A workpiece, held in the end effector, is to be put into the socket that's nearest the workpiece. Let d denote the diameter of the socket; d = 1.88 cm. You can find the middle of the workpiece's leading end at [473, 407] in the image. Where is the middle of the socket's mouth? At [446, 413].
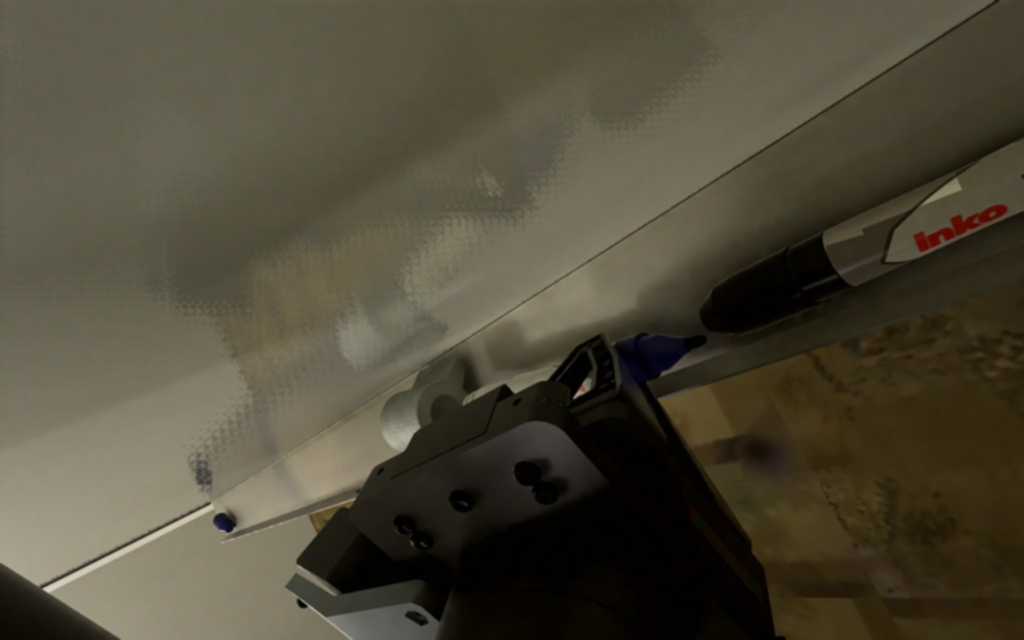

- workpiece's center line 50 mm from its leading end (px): [543, 386]
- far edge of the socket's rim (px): [461, 409]
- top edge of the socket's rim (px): [442, 394]
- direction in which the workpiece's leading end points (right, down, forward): [-0.65, 0.29, 0.70]
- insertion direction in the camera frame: [-0.64, 0.24, 0.73]
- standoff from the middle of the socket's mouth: 16.4 mm
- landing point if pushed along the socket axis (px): [454, 411]

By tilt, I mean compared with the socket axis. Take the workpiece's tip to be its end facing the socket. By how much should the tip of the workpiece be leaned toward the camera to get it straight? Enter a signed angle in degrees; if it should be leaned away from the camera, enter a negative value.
-2°

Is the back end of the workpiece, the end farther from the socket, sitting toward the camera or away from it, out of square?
Away from it

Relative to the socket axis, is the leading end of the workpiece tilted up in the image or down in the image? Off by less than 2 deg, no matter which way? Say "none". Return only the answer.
down

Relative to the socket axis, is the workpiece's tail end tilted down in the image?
no

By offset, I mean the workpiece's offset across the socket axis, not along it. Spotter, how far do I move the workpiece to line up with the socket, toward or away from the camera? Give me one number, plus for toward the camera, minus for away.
+4.9 mm

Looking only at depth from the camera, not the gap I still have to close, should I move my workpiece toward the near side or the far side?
Toward the near side.
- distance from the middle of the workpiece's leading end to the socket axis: 4.9 mm
